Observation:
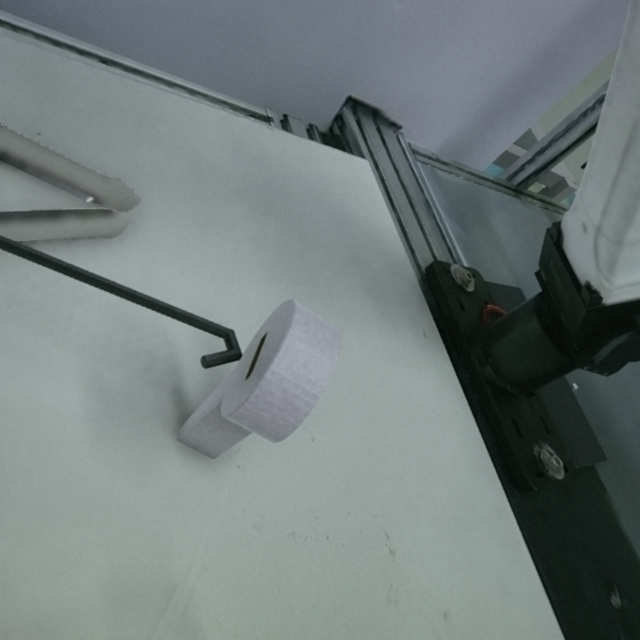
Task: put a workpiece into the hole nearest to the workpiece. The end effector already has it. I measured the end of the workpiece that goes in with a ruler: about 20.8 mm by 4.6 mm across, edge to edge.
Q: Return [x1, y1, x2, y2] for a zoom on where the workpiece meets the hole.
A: [80, 160, 370, 450]
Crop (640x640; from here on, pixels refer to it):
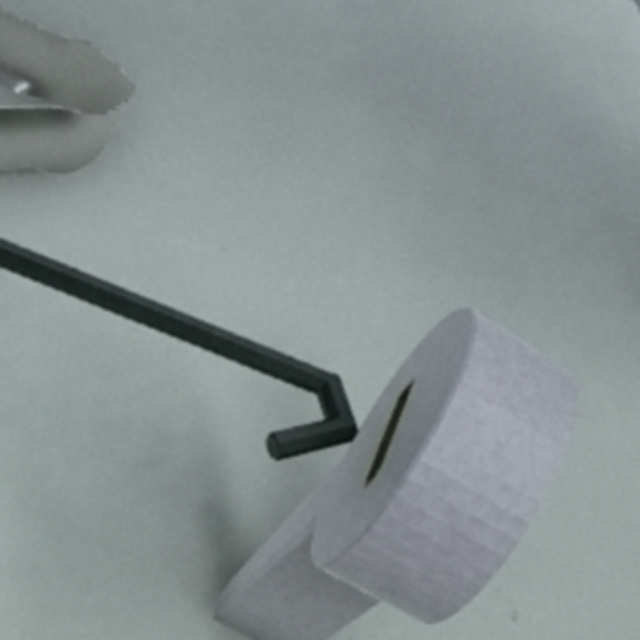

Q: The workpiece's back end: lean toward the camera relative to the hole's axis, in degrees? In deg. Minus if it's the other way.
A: -6

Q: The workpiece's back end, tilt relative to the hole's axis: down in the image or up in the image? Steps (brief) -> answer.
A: Leading end at [357, 434]
50 mm back along its center line: [70, 319]
If it were straight, that would be at [88, 277]
The difference has a component of 46.1 px down in the image
At about 6.32 px/mm, that's 46.1 / 6.32 = 7.3 mm
Its back end leans asin(7.3 / 50) = 8° that way, so its leading end points up in the image
=> Down

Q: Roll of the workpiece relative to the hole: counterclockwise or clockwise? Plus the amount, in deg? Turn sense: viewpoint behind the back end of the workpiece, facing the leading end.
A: Counterclockwise, 3 degrees

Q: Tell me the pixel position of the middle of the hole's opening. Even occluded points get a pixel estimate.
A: [389, 432]

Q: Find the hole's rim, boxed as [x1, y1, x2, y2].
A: [365, 382, 413, 485]

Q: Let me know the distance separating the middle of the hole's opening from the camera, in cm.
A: 19.6 cm

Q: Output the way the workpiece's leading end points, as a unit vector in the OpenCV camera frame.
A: [0.90, 0.39, 0.19]

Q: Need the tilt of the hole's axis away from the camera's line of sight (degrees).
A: 78 degrees

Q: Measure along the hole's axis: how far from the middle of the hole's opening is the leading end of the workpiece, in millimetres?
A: 4.4 mm

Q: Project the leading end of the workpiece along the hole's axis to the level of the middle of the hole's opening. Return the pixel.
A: [379, 446]
